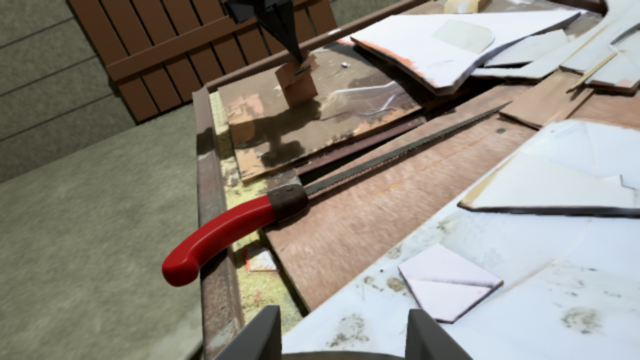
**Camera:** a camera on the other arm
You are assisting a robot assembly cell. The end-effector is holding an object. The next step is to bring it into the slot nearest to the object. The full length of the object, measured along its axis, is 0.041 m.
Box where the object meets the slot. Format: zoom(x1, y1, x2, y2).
zoom(250, 10, 350, 110)
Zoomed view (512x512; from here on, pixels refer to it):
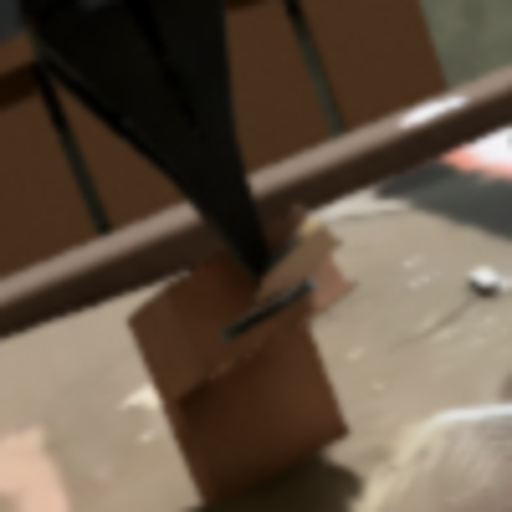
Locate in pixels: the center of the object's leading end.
(285, 286)
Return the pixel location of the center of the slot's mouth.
(268, 309)
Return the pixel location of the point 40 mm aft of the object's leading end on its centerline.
(318, 221)
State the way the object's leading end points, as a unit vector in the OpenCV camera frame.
[-0.22, 0.18, 0.96]
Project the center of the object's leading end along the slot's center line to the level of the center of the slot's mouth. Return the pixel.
(282, 288)
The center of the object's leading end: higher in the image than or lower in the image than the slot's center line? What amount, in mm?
Higher, 5.6 mm
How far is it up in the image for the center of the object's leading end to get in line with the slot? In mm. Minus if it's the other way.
-5.6
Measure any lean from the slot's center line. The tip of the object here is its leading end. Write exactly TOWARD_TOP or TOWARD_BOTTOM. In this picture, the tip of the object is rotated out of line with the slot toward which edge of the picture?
TOWARD_BOTTOM
